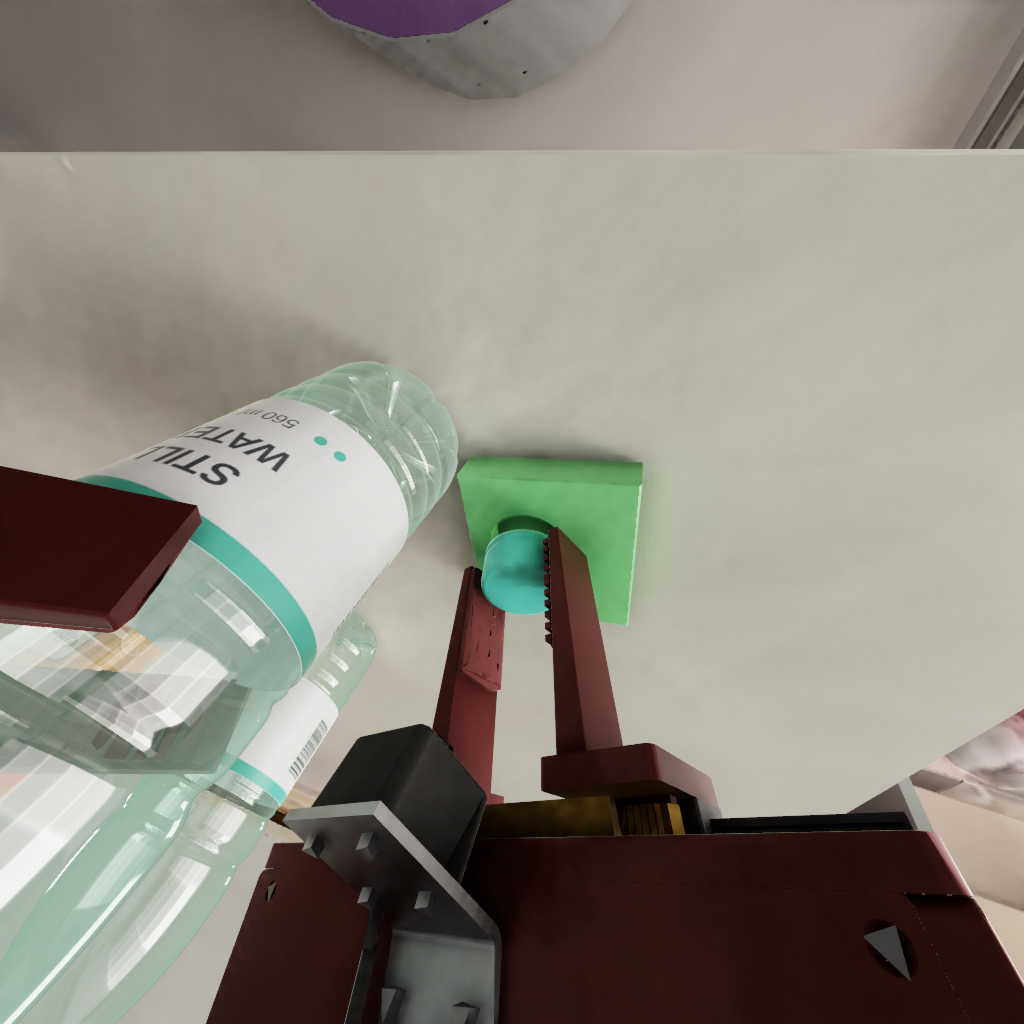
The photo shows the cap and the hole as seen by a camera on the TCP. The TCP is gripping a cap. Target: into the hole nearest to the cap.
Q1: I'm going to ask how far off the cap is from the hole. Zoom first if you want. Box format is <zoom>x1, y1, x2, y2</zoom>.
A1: <zoom>460, 490, 610, 640</zoom>
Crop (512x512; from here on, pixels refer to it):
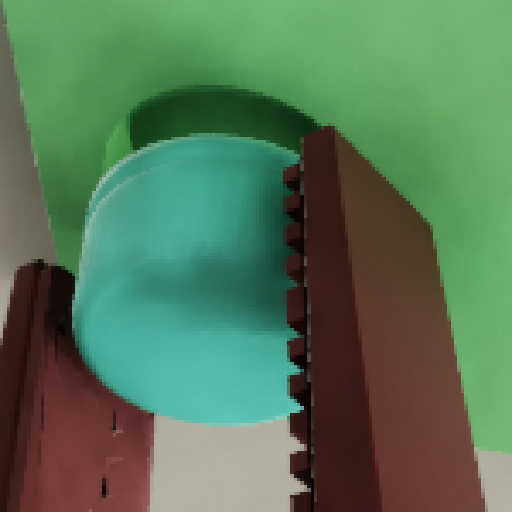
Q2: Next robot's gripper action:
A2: Swing the cap's tail end 10.9° left, pivoting on its leading end. Then guide it straight in.
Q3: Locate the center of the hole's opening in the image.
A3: (233, 196)
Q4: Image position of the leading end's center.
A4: (221, 234)
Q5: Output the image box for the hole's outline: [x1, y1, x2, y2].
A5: [104, 85, 368, 295]
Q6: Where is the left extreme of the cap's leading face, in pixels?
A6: (89, 204)
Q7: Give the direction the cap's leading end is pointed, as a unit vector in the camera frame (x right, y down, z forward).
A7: [0.10, -0.64, 0.76]
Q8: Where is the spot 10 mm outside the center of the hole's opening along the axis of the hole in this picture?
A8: (212, 249)
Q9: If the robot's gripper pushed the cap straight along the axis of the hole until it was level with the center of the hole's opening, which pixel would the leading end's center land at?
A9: (235, 198)
